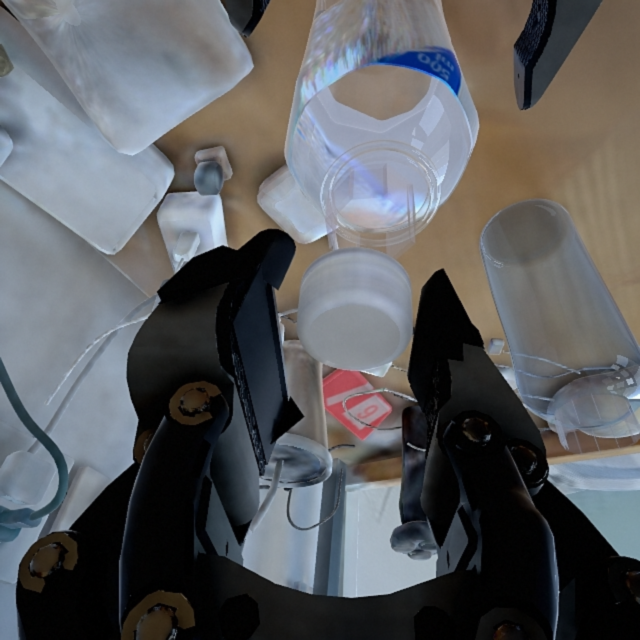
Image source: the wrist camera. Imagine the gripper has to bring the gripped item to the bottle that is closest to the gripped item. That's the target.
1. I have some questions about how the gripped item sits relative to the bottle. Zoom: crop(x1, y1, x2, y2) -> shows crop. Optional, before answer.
crop(250, 180, 460, 390)
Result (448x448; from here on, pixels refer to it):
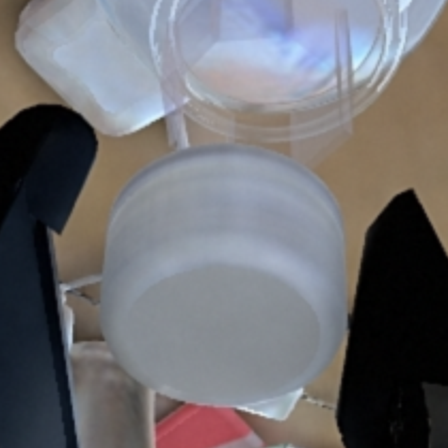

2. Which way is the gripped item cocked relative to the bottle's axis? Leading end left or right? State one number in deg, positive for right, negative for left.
0

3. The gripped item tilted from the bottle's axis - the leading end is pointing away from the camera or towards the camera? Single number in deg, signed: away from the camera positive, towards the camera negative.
1

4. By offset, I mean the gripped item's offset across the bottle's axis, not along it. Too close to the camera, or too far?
Too far.

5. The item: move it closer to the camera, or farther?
Closer
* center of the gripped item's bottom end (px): [224, 234]
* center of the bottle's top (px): [257, 110]
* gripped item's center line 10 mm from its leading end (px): [223, 290]
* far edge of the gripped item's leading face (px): [224, 314]
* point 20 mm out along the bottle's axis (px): [256, 222]
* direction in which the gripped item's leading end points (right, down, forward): [0.07, -0.72, 0.69]
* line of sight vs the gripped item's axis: 43 degrees
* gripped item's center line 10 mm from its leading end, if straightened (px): [222, 291]
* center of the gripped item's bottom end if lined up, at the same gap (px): [257, 145]
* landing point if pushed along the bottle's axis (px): [226, 199]
